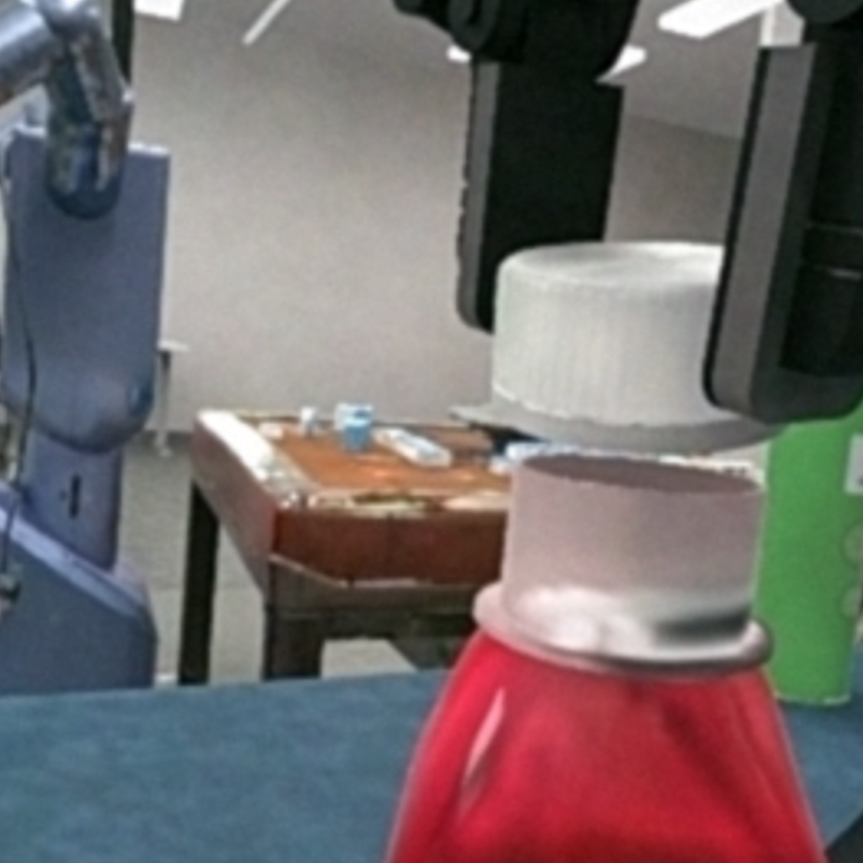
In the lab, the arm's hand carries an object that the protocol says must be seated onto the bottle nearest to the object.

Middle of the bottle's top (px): (639, 470)
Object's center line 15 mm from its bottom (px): (645, 296)
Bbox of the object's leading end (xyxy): [492, 366, 792, 456]
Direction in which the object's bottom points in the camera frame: [0.00, 0.95, 0.32]
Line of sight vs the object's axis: 73°
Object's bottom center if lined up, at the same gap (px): (646, 406)
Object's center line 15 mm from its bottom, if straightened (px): (651, 295)
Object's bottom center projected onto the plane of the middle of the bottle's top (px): (632, 468)
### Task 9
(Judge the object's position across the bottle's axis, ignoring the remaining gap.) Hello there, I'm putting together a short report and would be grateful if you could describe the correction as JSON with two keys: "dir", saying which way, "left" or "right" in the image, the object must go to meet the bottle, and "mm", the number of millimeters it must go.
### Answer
{"dir": "right", "mm": 1}
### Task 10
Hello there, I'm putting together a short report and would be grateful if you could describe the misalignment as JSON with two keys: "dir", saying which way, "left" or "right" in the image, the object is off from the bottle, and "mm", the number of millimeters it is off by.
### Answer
{"dir": "left", "mm": 1}
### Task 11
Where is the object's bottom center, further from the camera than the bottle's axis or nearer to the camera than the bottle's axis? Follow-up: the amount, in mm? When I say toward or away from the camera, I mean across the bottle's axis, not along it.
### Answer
Hard to tell from this view: probably between 7 mm nearer and 9 mm further. A closer look or another angle would help.
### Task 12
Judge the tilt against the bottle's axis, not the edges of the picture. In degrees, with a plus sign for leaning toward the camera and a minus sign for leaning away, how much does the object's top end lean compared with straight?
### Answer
+14°
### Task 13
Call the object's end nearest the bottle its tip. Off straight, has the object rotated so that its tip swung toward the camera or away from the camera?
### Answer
Away from the camera
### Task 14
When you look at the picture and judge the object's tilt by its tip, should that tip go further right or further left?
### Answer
The tip should go further left.
